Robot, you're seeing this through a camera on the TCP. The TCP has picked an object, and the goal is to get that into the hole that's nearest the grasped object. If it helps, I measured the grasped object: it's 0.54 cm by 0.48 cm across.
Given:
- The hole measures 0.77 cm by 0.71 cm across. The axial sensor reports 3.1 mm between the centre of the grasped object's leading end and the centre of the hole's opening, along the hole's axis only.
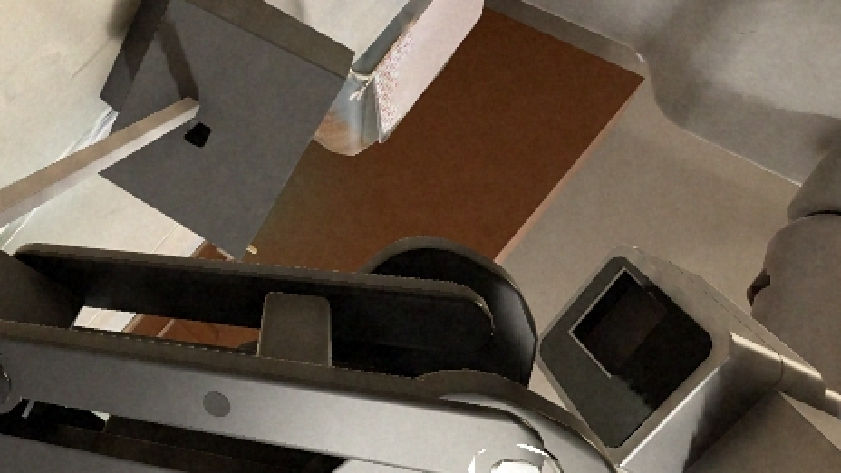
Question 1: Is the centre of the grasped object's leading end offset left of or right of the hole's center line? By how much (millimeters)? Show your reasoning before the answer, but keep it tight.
Leading end at (190, 107), hole at (197, 133)
Gap along the axis ≈ 3.1 mm
Pushed straight in, it lands at (192, 105)
Its miss has a component of 5.5 px left
Scale that way ≈ 3.13 px/mm
Offset = 5.5 / 3.13 = 1.8 mm
Answer: left, 1.8 mm
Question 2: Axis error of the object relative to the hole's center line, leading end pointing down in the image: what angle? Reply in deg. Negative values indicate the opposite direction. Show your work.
Leading end at (190, 107)
50 mm back along its center line: (119, 145)
If it were straight, that would be at (135, 152)
The difference has a component of 5.0 px up in the image
At about 3.93 px/mm, that's 5.0 / 3.93 = 1.3 mm
Its tail end leans asin(1.3 / 50) = 1° that way, so its leading end points down in the image
Answer: 1
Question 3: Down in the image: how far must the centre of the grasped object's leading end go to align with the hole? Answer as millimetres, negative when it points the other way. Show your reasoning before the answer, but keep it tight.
Leading end at (190, 107), hole at (197, 133)
Gap along the axis ≈ 3.1 mm
Pushed straight in, it lands at (192, 105)
Its miss has a component of 28.0 px up in the image
Scale that way ≈ 3.08 px/mm
Offset = 28.0 / 3.08 = 9.1 mm
Answer: 9.1
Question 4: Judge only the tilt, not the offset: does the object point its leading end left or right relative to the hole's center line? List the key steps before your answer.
Leading end at (190, 107)
50 mm back along its center line: (119, 145)
If it were straight, that would be at (135, 152)
The difference has a component of 16.4 px left
At about 3.88 px/mm, that's 16.4 / 3.88 = 4.2 mm
Its tail end leans asin(4.2 / 50) = 5° that way, so its leading end points right
Answer: right
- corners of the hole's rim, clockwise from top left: (192, 118), (212, 129), (202, 149), (182, 138)
